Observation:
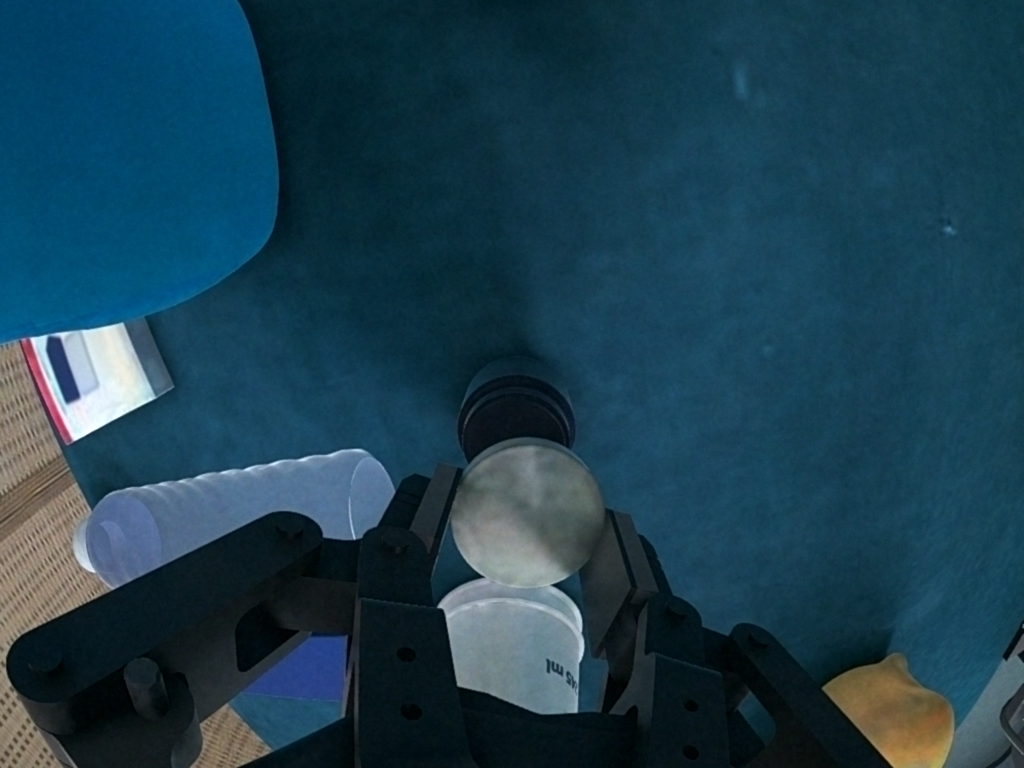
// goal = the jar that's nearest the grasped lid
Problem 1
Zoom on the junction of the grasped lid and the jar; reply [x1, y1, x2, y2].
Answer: [430, 370, 690, 630]
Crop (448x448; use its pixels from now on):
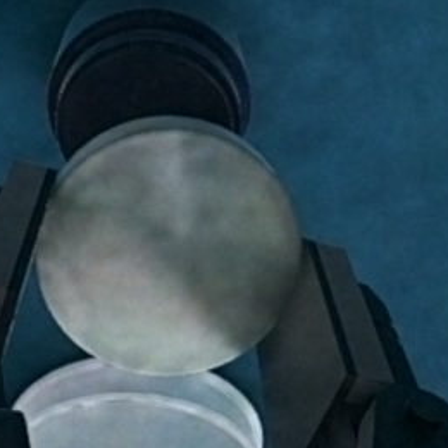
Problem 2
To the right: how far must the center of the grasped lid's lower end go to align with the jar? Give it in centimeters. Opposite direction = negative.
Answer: -0.33
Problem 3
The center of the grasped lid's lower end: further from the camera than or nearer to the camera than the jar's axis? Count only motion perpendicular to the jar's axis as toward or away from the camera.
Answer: Further
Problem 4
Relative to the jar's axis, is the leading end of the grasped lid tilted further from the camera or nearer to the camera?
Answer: Further
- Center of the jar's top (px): [148, 132]
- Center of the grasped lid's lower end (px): [166, 237]
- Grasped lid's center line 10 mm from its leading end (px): [169, 259]
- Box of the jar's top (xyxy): [55, 44, 241, 211]
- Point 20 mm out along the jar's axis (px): [146, 187]
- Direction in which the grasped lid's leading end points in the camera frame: [-0.02, -0.09, 1.00]
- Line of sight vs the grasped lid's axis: 19 degrees
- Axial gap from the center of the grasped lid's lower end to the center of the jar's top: 2.60 cm
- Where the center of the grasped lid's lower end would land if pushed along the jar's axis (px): [165, 159]
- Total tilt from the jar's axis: 15 degrees
